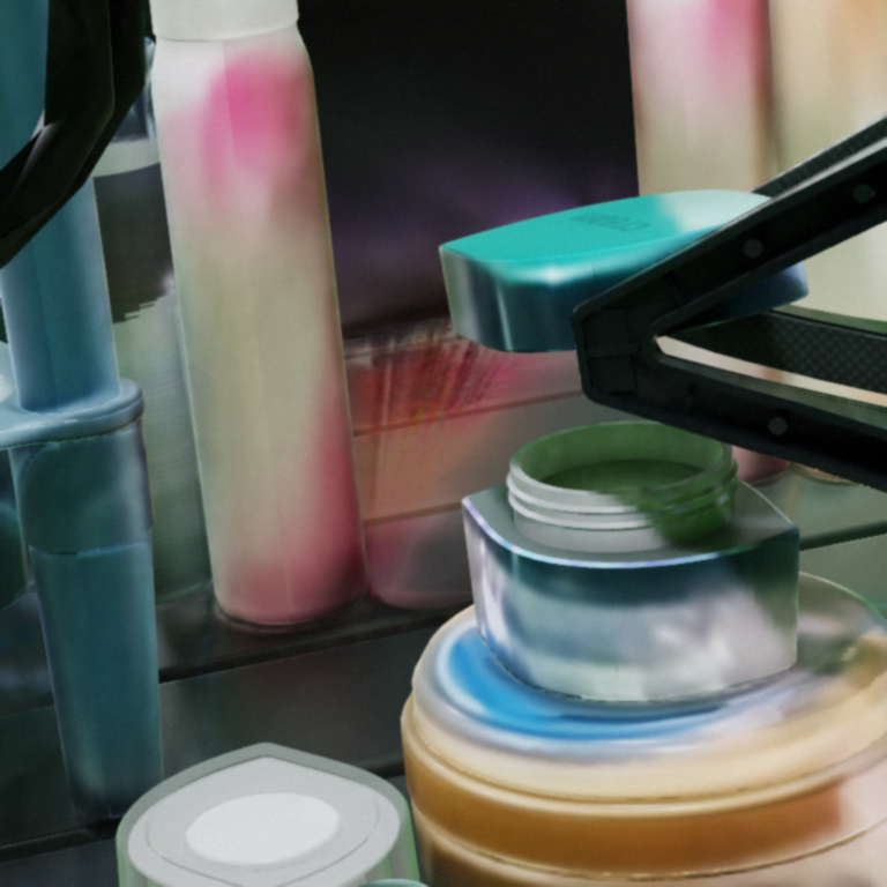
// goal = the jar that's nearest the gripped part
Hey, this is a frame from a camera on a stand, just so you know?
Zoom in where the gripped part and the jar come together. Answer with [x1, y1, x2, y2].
[337, 60, 887, 610]
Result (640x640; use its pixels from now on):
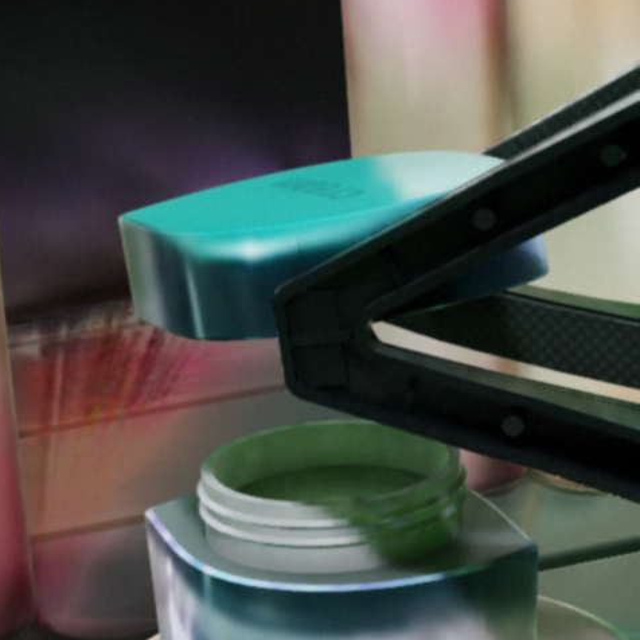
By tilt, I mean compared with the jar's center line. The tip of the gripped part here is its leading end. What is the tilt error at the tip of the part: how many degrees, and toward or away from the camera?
7° toward the camera
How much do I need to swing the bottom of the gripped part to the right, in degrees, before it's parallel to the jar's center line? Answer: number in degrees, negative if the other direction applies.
-6
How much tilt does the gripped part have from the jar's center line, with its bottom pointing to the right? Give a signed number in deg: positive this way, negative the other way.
6
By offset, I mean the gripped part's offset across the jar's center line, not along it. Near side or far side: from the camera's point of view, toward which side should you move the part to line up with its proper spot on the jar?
Far side
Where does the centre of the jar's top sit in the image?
(330, 461)
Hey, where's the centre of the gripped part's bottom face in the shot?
(336, 297)
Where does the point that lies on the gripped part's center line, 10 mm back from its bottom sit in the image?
(322, 224)
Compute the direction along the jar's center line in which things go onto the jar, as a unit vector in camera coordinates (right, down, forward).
[0.08, 0.94, 0.32]
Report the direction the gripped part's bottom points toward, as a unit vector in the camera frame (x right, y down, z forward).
[0.19, 0.96, 0.20]
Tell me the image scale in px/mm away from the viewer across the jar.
2.4
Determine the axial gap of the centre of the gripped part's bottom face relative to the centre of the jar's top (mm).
24.6
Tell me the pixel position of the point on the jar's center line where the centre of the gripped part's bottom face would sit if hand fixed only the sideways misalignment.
(318, 289)
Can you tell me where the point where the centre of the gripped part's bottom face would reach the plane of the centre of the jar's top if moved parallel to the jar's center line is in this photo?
(347, 470)
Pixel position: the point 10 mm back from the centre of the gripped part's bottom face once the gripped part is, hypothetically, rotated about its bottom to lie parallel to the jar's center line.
(331, 224)
